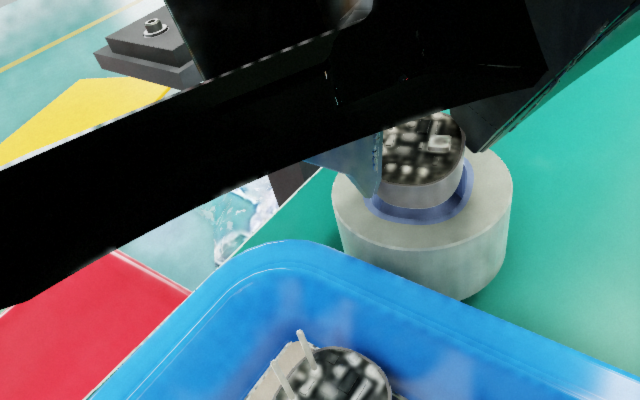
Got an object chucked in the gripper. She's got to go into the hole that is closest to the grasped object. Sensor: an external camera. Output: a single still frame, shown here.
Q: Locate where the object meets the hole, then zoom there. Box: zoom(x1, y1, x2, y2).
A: zoom(290, 50, 500, 260)
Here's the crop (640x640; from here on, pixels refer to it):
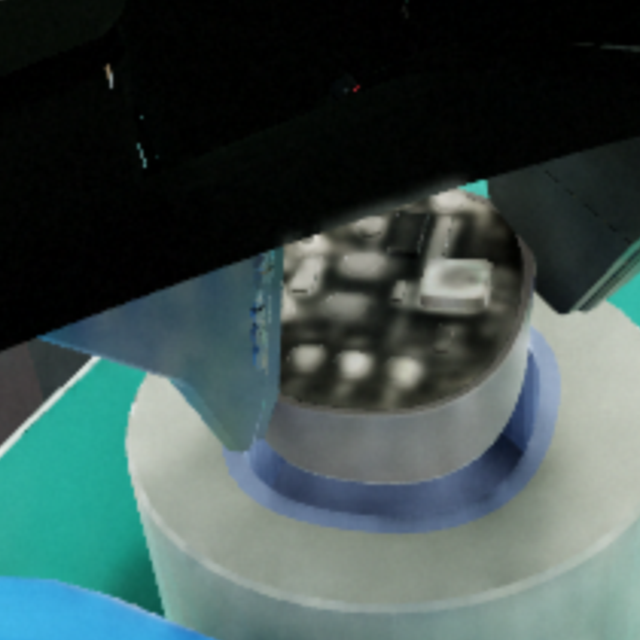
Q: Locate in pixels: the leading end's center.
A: [389, 372]
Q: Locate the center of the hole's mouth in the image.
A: [389, 402]
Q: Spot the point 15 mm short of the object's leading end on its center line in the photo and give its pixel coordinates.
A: [373, 251]
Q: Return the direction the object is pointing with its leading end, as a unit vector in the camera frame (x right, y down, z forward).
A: [0.25, 0.62, 0.75]
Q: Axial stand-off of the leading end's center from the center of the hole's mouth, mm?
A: 4 mm
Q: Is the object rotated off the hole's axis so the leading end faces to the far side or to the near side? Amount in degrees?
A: Far side, 7.7°
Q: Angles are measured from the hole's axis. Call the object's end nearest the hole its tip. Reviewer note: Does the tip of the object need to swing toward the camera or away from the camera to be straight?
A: The tip needs to swing 7.7° toward the camera.
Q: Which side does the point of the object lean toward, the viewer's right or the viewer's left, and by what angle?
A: The viewer's right, 2.2°
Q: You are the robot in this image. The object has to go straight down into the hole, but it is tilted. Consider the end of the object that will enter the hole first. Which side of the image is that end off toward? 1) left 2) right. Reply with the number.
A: 2
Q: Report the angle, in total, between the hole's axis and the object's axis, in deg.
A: 8.1°
